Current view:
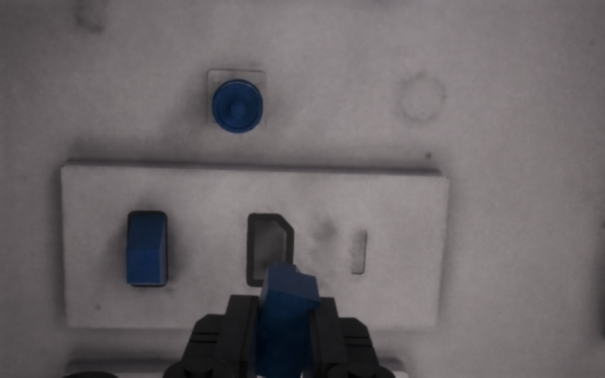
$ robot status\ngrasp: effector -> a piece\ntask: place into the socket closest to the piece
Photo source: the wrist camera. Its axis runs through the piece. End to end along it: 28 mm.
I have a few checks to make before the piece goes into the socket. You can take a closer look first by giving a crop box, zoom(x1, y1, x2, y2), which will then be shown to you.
zoom(200, 208, 370, 378)
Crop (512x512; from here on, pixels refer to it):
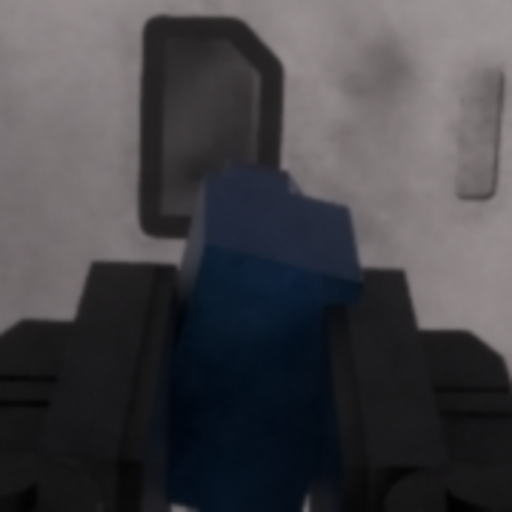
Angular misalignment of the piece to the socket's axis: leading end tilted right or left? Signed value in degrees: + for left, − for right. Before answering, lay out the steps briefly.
Leading end at (248, 259)
20 mm back along its center line: (247, 349)
If it were straight, that would be at (264, 351)
The difference has a component of 16.6 px left
At about 12.73 px/mm, that's 16.6 / 12.73 = 1.3 mm
Its rear end leans asin(1.3 / 20) = 4° that way, so its leading end points right
Answer: -4
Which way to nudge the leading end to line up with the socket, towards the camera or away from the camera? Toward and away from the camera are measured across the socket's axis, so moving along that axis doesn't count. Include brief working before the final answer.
Leading end at (248, 259), socket at (211, 129)
Gap along the axis ≈ 27.5 mm
Pushed straight in, it lands at (232, 162)
Its miss has a component of 36.1 px away from the camera
Scale that way ≈ 9.31 px/mm
Offset = 36.1 / 9.31 = 3.9 mm
Answer: Towards
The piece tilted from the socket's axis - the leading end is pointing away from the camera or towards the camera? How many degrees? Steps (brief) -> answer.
If it were straight, the piece would be seen about 21° from end-on
It's seen about 21° from end-on
Its rear end leans 21 - 21 = 0°
Answer: 0 degrees
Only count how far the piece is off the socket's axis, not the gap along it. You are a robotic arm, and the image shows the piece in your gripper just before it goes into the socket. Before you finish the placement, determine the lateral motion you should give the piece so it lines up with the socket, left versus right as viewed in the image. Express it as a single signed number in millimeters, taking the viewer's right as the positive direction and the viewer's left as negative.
-1.6 mm
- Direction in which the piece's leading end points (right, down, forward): [-0.02, -0.20, 0.98]
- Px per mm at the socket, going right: 9.8
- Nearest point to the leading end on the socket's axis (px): (224, 221)
